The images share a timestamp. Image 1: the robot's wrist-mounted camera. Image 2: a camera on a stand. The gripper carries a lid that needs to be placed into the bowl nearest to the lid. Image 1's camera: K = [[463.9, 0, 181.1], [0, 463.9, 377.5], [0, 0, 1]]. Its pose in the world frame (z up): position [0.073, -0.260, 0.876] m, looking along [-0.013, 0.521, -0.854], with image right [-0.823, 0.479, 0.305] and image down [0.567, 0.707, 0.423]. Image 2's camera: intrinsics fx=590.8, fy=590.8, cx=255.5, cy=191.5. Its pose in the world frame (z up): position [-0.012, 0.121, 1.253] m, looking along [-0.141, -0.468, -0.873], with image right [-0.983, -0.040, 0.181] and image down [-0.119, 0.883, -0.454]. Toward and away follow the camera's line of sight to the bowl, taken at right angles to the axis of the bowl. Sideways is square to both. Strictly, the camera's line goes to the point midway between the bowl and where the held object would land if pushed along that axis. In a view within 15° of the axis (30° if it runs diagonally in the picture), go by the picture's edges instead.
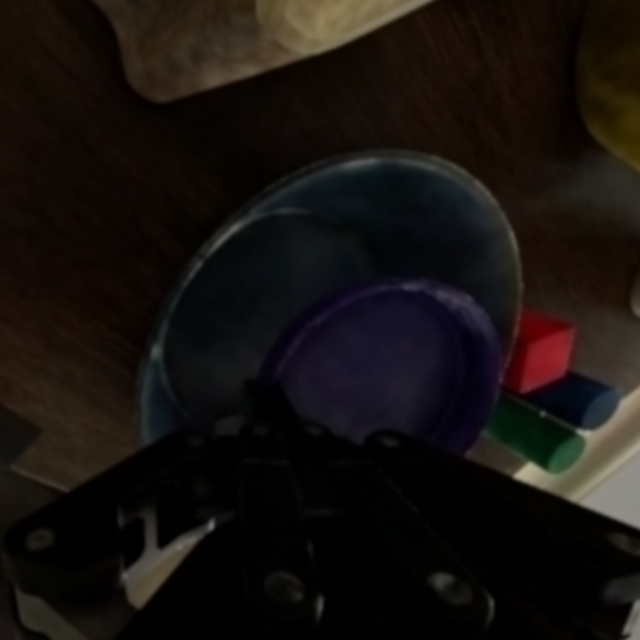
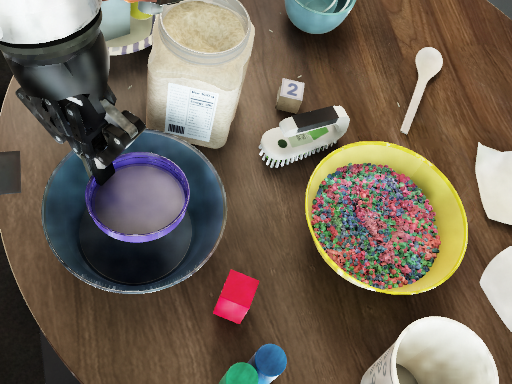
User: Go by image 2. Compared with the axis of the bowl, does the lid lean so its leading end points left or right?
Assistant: right

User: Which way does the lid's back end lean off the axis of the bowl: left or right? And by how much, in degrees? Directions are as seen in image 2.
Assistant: left, 4°

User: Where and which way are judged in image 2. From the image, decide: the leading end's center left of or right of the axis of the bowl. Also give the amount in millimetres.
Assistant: right, 3 mm

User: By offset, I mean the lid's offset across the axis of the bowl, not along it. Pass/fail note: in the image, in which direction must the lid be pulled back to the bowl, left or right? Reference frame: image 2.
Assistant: Left

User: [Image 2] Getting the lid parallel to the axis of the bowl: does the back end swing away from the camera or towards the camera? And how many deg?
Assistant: towards, 7°

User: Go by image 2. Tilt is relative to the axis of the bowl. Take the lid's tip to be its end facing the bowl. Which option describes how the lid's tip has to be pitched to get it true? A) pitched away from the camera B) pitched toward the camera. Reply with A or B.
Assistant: A
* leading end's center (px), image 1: (360, 392)
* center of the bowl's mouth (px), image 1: (341, 387)
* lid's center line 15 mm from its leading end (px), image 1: (382, 409)
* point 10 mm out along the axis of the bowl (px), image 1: (357, 398)
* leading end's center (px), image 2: (139, 201)
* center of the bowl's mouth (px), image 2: (136, 205)
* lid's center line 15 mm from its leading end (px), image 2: (138, 192)
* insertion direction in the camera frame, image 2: [-0.18, 0.45, 0.87]
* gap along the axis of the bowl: 9 mm
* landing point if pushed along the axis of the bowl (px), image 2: (139, 205)
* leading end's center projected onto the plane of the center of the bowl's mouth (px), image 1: (346, 382)

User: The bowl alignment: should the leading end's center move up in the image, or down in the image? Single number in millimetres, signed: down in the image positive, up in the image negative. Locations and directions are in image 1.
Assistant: 3

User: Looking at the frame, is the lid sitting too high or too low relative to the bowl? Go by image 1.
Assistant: Too high
